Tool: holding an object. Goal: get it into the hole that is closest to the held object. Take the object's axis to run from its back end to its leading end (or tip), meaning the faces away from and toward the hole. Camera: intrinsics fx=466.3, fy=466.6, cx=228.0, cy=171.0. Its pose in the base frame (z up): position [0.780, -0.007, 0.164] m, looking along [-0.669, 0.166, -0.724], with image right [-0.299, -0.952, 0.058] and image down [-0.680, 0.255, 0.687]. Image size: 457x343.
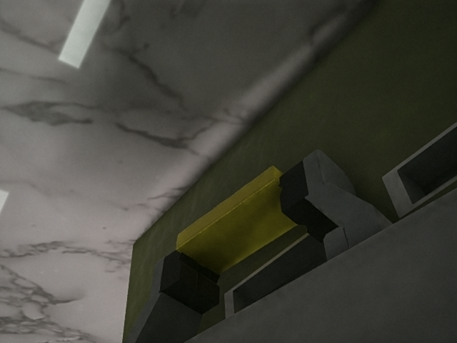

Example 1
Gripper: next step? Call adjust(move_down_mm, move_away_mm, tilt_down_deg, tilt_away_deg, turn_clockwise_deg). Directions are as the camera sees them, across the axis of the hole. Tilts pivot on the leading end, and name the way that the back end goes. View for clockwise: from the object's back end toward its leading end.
adjust(7.5, -8.5, 8, 2, 1)
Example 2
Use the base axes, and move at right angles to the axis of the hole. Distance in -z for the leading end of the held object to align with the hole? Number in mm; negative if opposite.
-11.4
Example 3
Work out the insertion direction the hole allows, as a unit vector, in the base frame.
[-0.83, -0.56, 0.00]
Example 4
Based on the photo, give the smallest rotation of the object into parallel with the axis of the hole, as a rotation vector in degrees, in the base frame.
[3, -4, 7]
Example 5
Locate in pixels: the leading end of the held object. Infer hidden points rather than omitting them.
(263, 238)
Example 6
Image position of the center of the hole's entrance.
(282, 273)
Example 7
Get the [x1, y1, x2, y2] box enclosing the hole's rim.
[232, 216, 344, 324]
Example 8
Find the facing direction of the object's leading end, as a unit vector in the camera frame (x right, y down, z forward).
[0.70, 0.54, 0.46]
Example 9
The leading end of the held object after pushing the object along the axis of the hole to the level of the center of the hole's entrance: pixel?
(276, 245)
